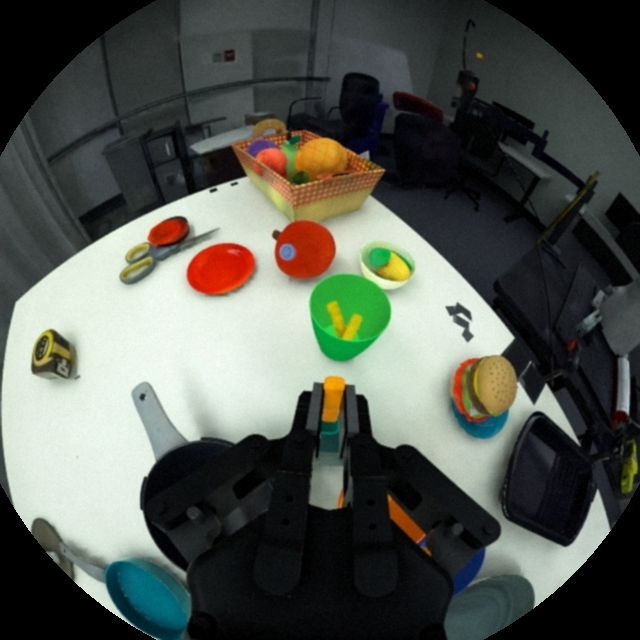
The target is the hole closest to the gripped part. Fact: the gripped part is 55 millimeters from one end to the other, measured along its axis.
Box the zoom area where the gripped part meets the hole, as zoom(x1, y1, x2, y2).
zoom(280, 370, 380, 470)
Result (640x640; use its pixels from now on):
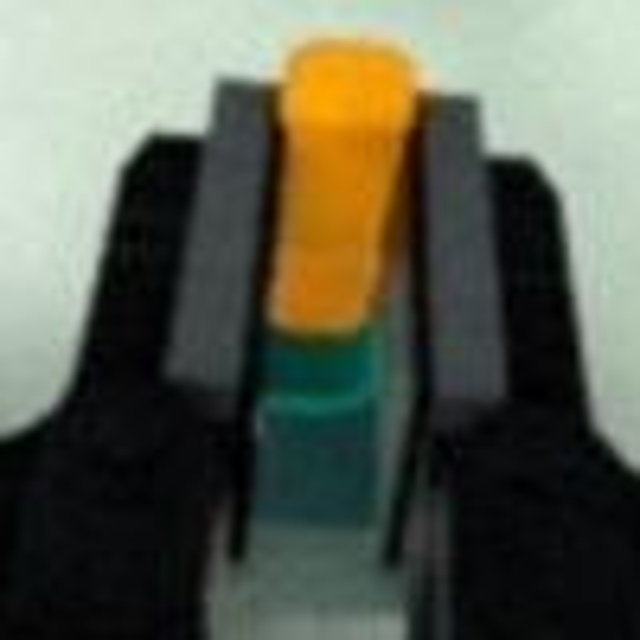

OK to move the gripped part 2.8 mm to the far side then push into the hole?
No. Swing the gripped part's tail end 3° left and 9° to the far side, pivoting on its leading end. Then make that move, and push it straight in.

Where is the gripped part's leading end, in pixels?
(317, 297)

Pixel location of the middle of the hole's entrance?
(307, 351)

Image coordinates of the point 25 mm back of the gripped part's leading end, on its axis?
(330, 215)

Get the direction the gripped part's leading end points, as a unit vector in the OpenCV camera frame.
[-0.02, 0.66, 0.75]

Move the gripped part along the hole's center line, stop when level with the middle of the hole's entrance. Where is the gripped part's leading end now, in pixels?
(318, 371)

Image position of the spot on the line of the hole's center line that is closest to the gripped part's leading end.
(305, 276)
